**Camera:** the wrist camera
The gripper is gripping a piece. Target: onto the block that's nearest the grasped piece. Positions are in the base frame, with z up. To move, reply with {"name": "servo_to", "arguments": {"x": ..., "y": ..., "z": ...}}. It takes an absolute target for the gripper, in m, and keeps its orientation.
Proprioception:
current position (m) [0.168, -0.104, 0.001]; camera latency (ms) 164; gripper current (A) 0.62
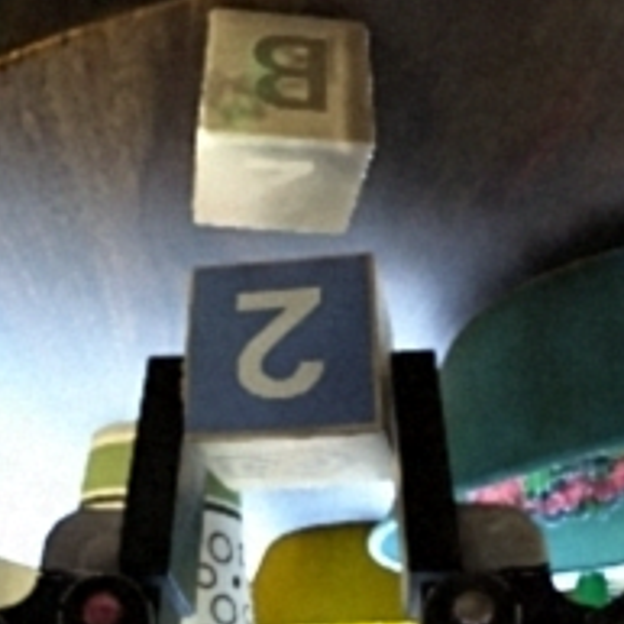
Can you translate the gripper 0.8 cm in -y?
{"name": "servo_to", "arguments": {"x": 0.168, "y": -0.112, "z": 0.001}}

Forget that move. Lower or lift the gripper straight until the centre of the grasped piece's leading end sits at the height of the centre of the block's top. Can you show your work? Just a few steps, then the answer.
Now at [0.168, -0.104, 0.001]
Move by [0.000, 0.000, -0.020]
x: 0.168 + 0.000 = 0.168
y: -0.104 + 0.000 = -0.104
z: 0.001 - 0.020 = -0.019
So: {"name": "servo_to", "arguments": {"x": 0.168, "y": -0.104, "z": -0.019}}
